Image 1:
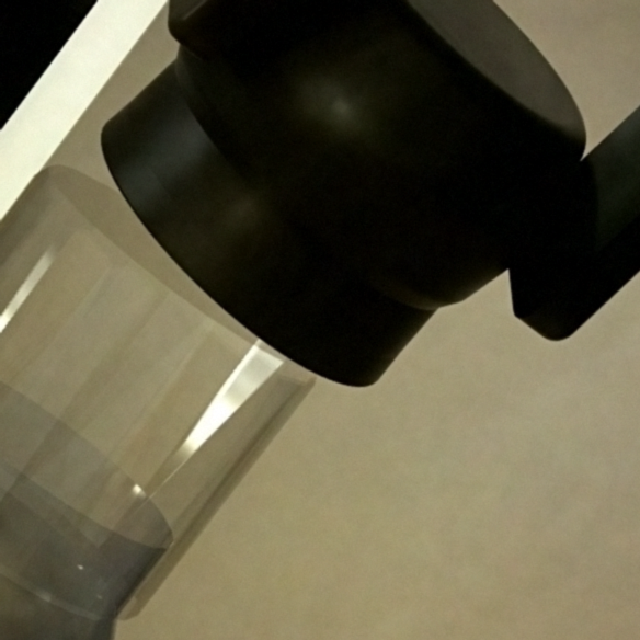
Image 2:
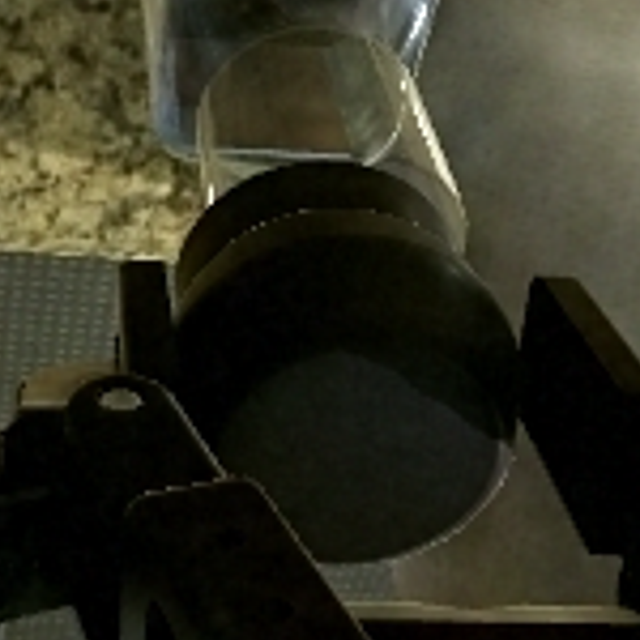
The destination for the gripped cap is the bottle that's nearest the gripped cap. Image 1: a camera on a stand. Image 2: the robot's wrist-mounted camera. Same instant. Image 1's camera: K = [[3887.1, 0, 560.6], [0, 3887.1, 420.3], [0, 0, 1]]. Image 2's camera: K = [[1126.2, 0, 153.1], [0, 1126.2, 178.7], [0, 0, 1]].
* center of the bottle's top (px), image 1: [185, 266]
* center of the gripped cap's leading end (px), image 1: [241, 253]
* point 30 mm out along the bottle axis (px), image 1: [327, 79]
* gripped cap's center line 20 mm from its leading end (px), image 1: [346, 143]
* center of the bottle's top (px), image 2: [341, 257]
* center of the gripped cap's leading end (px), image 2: [314, 283]
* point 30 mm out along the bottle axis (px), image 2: [375, 393]
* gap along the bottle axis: 5.4 mm
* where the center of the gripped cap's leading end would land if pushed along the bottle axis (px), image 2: [309, 261]
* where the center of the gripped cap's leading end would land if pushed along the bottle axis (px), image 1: [216, 286]
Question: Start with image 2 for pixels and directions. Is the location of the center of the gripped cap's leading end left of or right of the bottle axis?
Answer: left
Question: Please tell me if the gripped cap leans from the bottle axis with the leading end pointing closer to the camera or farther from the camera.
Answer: farther
